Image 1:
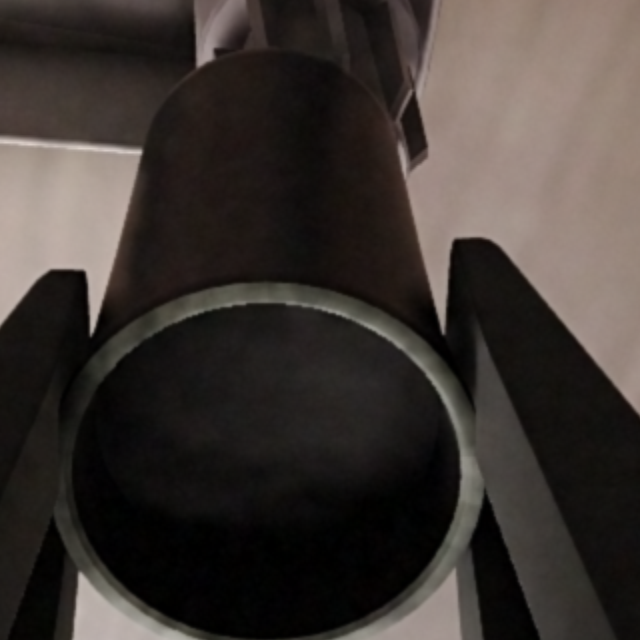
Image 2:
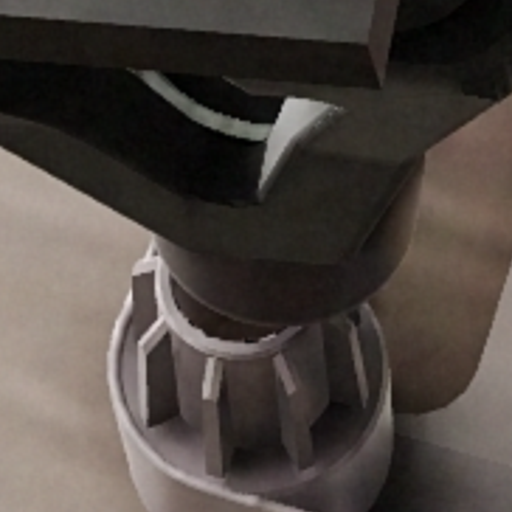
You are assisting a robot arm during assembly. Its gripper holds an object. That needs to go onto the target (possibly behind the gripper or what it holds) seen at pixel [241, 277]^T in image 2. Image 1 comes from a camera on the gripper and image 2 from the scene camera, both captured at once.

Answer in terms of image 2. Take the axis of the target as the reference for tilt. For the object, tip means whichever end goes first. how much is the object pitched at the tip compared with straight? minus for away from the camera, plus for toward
+4.3°

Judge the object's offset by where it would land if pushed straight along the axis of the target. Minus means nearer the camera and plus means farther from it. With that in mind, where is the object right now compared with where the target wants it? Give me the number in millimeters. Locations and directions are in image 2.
+5 mm

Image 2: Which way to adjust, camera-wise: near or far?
Near.

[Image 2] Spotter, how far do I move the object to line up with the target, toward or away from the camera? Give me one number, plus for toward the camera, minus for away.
+5 mm

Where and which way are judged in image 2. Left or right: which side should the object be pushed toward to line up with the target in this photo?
left
